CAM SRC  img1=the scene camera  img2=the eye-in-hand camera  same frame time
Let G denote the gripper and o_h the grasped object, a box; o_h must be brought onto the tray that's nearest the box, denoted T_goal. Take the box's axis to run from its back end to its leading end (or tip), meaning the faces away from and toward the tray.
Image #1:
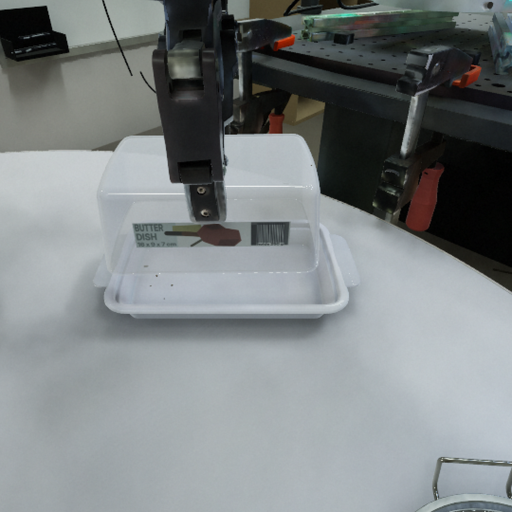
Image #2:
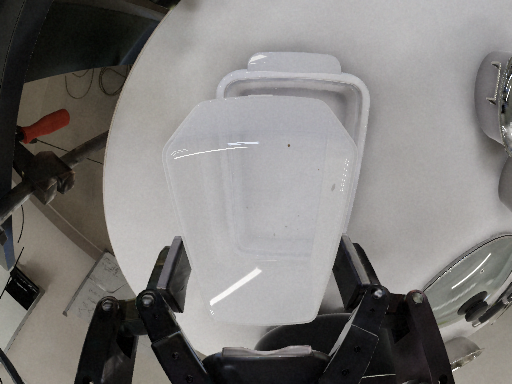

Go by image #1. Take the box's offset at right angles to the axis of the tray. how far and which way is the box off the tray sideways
9.0 mm left

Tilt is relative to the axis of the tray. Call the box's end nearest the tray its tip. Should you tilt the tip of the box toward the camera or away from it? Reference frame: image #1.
toward

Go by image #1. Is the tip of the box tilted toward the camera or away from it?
away

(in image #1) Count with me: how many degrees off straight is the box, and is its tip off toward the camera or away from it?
3.6 degrees, away from the camera.

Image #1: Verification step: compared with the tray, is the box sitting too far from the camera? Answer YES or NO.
YES

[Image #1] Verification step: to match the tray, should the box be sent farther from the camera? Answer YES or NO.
NO

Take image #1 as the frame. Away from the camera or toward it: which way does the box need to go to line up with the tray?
toward
